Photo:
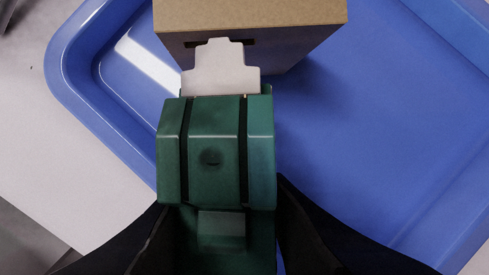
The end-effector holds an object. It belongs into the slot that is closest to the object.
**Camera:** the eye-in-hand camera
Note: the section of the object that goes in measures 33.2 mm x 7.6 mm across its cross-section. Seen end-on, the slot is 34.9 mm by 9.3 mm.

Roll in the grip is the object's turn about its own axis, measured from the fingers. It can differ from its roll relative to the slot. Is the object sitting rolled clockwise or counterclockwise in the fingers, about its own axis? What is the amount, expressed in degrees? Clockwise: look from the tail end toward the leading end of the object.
Counterclockwise, 10°
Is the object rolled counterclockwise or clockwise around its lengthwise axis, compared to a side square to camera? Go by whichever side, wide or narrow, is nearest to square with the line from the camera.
Counterclockwise
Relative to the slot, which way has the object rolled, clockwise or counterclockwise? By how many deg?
Counterclockwise, 10°
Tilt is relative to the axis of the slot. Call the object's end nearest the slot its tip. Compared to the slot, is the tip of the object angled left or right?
Right.
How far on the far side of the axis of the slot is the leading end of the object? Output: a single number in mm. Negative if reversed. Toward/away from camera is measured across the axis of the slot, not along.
-14.2
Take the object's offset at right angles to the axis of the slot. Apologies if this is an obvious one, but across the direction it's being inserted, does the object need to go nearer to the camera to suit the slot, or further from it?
further
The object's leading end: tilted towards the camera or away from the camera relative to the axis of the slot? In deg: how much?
Away, 1°
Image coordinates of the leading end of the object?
[219, 40]
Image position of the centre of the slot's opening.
[220, 43]
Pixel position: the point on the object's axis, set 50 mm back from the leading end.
[222, 158]
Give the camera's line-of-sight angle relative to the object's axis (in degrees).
69°
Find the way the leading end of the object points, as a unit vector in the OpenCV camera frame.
[-0.02, -1.00, 0.04]
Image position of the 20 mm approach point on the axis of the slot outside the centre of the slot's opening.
[222, 84]
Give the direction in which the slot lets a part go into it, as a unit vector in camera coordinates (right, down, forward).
[-0.05, -1.00, 0.03]
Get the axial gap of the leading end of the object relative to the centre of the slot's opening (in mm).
3.4 mm
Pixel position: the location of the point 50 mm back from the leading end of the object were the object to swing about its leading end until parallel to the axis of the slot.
[225, 158]
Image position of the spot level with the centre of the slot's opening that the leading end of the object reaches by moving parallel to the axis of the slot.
[219, 32]
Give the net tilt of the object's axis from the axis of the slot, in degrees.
2°
